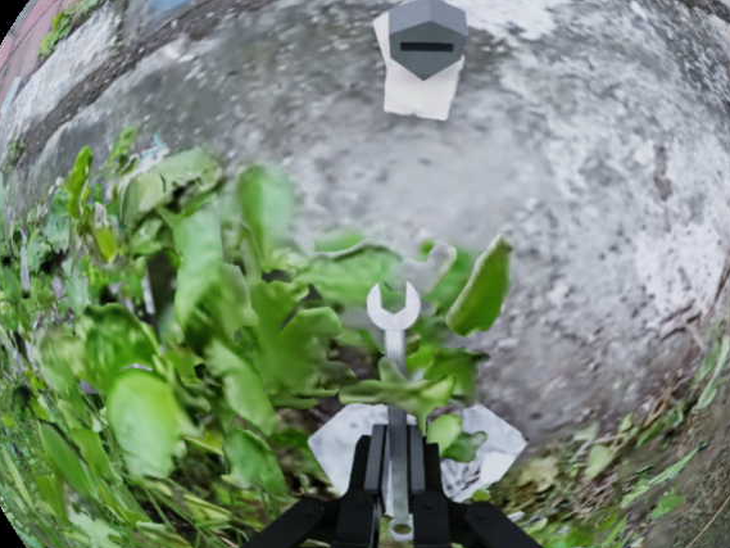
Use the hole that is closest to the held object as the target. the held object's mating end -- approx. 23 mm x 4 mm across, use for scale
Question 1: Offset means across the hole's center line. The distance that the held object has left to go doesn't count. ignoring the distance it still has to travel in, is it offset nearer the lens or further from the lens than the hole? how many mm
nearer the lens, 6.7 mm
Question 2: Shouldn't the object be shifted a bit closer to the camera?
No
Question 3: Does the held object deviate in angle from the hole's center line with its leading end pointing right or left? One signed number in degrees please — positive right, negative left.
-0.8
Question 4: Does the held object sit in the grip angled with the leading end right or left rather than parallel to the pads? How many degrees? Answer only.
0.0°
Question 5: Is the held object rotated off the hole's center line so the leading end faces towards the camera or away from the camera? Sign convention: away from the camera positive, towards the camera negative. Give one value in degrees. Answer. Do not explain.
0.0
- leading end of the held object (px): (392, 280)
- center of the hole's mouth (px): (427, 46)
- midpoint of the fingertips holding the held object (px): (398, 447)
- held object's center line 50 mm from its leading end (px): (396, 392)
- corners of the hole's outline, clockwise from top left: (400, 42), (455, 43), (452, 52), (400, 51)
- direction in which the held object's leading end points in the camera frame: [-0.02, -1.00, -0.06]
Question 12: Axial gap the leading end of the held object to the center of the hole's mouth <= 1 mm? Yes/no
no
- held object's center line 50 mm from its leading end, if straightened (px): (394, 392)
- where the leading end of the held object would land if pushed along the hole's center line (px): (392, 39)
